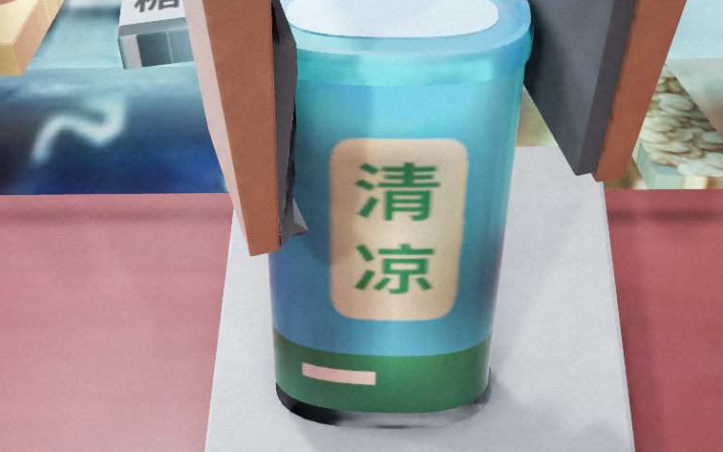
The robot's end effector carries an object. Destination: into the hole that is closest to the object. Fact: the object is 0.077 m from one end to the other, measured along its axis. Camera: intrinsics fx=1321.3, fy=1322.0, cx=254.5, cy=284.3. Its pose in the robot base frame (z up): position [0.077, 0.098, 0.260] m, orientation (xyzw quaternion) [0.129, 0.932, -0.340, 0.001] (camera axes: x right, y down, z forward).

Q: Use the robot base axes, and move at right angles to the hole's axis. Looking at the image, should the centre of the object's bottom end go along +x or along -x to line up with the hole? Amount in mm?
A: 0.4 mm -x
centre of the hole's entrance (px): (382, 378)
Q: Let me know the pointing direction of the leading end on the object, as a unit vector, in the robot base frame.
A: [0.06, 0.08, -0.99]
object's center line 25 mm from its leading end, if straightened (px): (377, 281)
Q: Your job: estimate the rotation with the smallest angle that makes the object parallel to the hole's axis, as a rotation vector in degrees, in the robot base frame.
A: [-5, 4, 0]
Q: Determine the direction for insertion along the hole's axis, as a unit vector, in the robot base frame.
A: [0.00, 0.00, -1.00]
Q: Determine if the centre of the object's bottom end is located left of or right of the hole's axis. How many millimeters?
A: 0.4 mm left
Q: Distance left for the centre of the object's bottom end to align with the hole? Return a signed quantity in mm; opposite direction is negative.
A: -0.4
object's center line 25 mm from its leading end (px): (383, 271)
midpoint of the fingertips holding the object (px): (411, 147)
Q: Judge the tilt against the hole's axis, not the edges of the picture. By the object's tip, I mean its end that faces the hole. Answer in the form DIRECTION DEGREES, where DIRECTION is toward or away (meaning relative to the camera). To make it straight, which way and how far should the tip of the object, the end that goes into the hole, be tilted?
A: away 5
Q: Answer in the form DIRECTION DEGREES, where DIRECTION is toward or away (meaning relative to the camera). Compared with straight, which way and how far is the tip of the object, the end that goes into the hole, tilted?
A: toward 5
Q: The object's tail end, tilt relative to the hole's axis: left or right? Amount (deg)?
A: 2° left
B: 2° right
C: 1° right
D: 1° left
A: B
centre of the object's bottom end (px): (380, 368)
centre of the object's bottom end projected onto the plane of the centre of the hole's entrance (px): (380, 379)
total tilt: 6°
